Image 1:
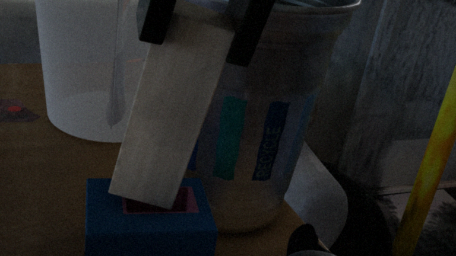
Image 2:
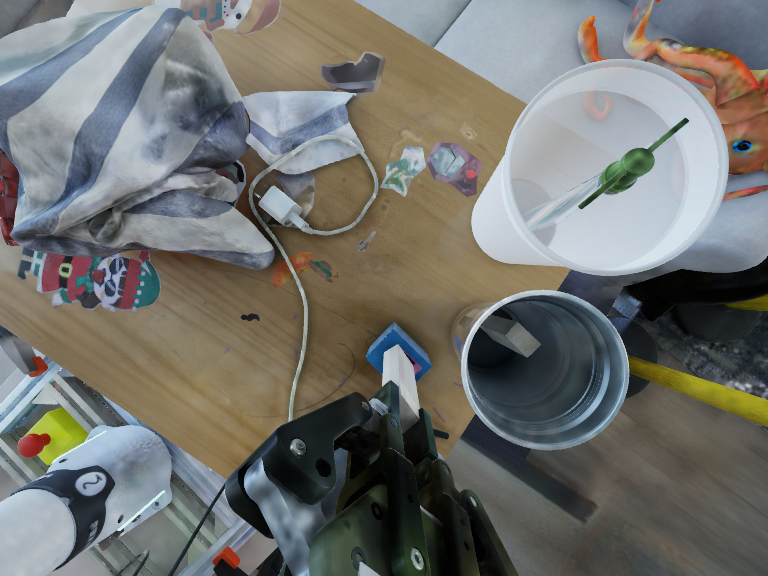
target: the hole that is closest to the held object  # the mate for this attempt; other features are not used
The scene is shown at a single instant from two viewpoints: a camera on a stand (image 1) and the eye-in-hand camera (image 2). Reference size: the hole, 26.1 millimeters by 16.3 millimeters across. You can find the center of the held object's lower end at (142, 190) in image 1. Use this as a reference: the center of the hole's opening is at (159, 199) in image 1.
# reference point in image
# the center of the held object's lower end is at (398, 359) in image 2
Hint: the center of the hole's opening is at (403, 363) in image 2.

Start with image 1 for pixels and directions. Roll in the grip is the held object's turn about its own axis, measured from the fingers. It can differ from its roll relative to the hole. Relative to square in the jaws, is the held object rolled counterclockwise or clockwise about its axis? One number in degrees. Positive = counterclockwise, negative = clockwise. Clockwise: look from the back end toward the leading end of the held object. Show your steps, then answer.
Across its leading end, its midline runs from (111, 181) to (173, 198)
Square in the fingers, that would run from (110, 185) to (173, 194)
So it's rolled about 12° clockwise
So: -12
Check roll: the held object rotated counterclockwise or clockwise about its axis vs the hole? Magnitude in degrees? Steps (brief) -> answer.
Across its leading end, its midline runs from (111, 181) to (173, 198)
Matched to the hole, that would run from (110, 186) to (173, 193)
So it's rolled about 13° clockwise
So: Clockwise, 13 degrees
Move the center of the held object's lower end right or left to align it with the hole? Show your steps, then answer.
Leading end at (142, 190), hole at (159, 199)
Gap along the axis ≈ 4.0 mm
Pushed straight in, it lands at (142, 198)
Its miss has a component of 17.4 px left
Scale that way ≈ 2.58 px/mm
Offset = 17.4 / 2.58 = 6.7 mm
So: Right
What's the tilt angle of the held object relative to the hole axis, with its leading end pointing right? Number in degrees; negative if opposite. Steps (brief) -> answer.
Leading end at (142, 190)
50 mm back along its center line: (178, 80)
If it were straight, that would be at (152, 69)
The difference has a component of 26.3 px right
At about 2.95 px/mm, that's 26.3 / 2.95 = 8.9 mm
Its back end leans asin(8.9 / 50) = 10° that way, so its leading end points left
So: -10
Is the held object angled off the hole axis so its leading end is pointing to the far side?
Yes
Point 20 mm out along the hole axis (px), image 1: (163, 155)
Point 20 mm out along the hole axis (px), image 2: (403, 370)
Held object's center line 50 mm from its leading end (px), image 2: (400, 391)
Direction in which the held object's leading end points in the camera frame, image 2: [0.02, -0.22, 0.98]
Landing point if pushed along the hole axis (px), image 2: (398, 357)
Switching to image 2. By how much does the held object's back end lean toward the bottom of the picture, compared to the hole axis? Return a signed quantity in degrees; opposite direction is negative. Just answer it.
+12
